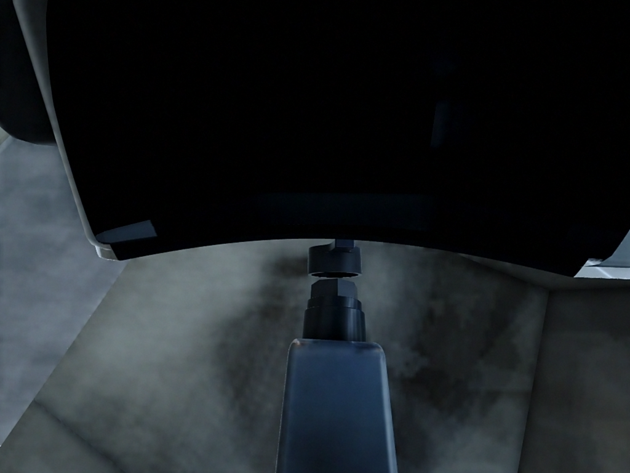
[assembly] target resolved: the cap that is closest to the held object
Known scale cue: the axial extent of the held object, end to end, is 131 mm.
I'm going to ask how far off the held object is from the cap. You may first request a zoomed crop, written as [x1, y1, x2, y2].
[200, 223, 450, 473]
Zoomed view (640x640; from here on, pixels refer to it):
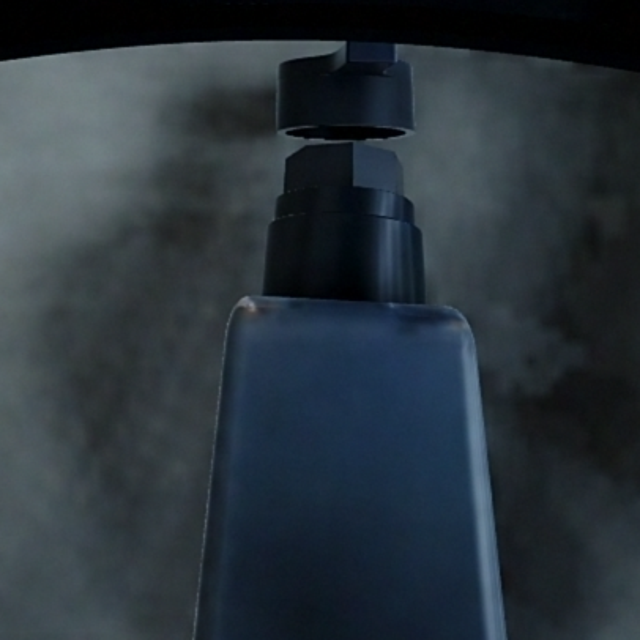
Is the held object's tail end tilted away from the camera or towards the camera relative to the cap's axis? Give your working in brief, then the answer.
If it were straight, the held object would be seen about 86° from end-on
It's seen about 71° from end-on
Its tail end leans 86 - 71 = 15° towards the camera, so its leading end points away from the camera
=> Towards
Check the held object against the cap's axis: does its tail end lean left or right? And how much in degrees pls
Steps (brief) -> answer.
Leading end at (344, 162)
50 mm back along its center line: (342, 456)
If it were straight, that would be at (348, 436)
The difference has a component of 5.8 px left
At about 5.7 px/mm, that's 5.8 / 5.7 = 1.0 mm
Its tail end leans asin(1.0 / 50) = 1° that way, so its leading end points right
=> Left, 1°
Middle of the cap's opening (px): (345, 133)
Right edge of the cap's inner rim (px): (406, 133)
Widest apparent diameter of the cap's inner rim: 121 px
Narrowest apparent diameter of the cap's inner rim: 14 px
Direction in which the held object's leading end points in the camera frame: [0.05, -0.85, 0.53]
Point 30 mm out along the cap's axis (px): (347, 282)
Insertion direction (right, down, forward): [0.01, -0.96, 0.29]
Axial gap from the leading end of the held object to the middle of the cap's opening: 6.4 mm
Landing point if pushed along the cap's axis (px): (343, 132)
